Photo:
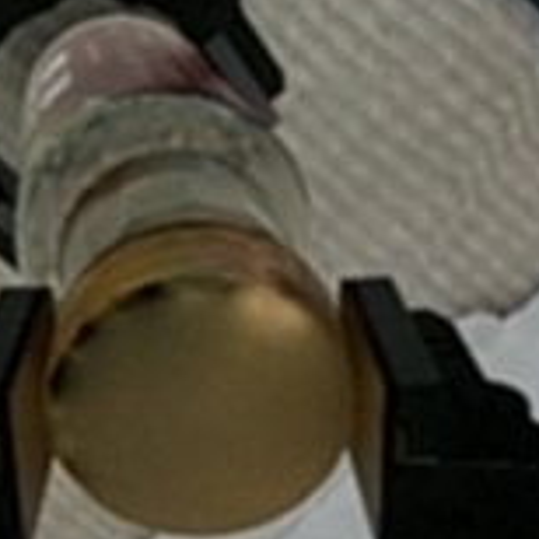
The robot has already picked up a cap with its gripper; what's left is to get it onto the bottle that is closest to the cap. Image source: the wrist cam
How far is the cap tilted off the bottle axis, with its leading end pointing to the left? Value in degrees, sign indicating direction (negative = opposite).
-10
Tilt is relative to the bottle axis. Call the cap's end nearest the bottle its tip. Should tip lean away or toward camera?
away
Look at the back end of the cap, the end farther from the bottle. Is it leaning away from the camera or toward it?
Away
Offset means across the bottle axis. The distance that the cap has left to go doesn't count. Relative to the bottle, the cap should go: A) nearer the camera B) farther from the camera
A
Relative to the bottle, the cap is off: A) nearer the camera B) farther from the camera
B
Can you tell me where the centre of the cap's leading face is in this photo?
[198, 350]
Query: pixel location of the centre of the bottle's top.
[193, 314]
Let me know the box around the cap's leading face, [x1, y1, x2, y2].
[55, 218, 341, 468]
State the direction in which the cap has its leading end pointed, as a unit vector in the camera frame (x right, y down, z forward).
[-0.02, -0.26, 0.96]
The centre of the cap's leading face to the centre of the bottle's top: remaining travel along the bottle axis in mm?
8 mm
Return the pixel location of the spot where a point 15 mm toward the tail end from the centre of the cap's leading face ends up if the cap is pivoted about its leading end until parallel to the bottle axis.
[215, 395]
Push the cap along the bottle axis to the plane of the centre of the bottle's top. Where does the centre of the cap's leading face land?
[190, 329]
